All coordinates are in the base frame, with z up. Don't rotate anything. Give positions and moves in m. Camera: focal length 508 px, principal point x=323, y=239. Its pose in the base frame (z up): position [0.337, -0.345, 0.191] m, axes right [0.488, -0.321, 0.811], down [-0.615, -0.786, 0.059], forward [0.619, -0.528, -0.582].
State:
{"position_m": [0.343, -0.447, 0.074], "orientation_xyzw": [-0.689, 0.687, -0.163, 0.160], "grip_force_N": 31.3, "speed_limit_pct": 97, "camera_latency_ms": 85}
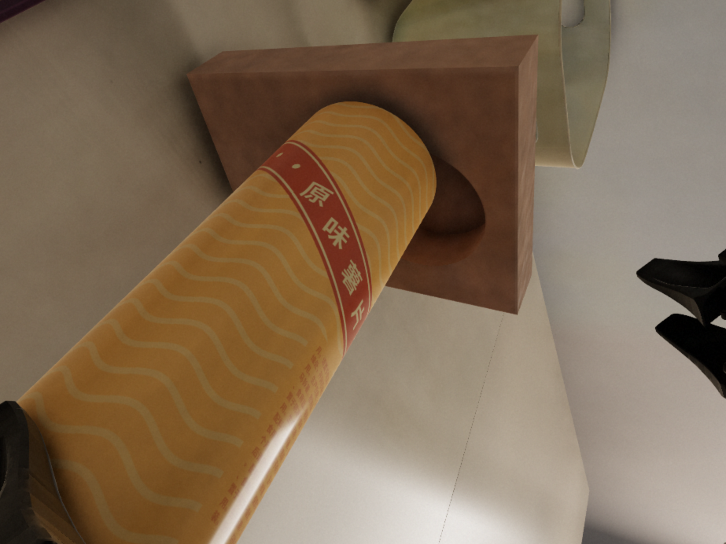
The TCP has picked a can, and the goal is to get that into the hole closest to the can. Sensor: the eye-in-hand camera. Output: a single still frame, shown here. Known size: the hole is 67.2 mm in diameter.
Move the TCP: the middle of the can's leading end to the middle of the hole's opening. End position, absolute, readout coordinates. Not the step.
[0.351, -0.474, 0.088]
